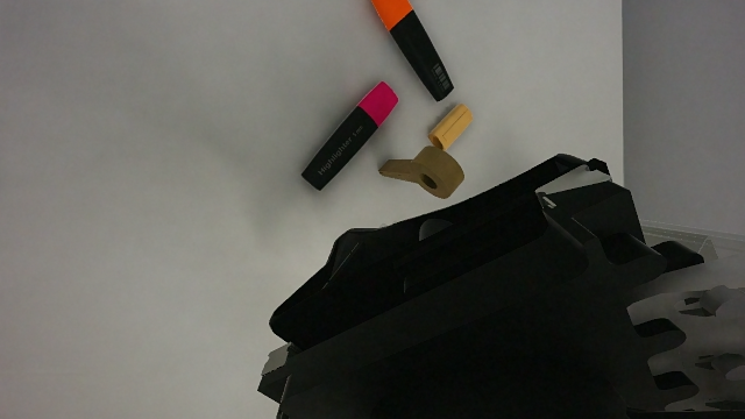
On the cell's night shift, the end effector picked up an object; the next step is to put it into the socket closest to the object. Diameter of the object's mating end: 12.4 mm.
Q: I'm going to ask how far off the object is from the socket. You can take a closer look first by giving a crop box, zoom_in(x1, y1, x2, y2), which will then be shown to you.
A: zoom_in(370, 150, 490, 270)
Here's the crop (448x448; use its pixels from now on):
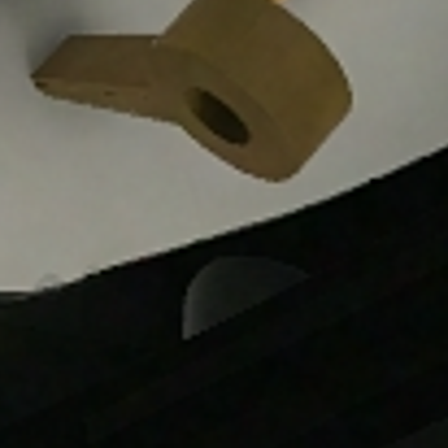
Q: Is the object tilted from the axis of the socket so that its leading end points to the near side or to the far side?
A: far side
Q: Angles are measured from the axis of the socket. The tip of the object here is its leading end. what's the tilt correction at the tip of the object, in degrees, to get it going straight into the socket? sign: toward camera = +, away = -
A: +7°
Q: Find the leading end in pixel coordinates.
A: (101, 266)
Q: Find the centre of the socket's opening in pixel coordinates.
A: (216, 116)
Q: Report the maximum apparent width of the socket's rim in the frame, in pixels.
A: 83
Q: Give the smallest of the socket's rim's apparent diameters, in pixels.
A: 31
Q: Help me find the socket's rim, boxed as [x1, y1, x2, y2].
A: [183, 86, 250, 146]
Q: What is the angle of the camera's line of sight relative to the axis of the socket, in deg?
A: 69
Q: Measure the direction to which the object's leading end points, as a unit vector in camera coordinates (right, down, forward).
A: [0.68, -0.69, 0.26]
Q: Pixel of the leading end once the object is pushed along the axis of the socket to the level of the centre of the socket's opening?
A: (229, 123)
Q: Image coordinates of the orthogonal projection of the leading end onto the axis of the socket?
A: (90, 258)
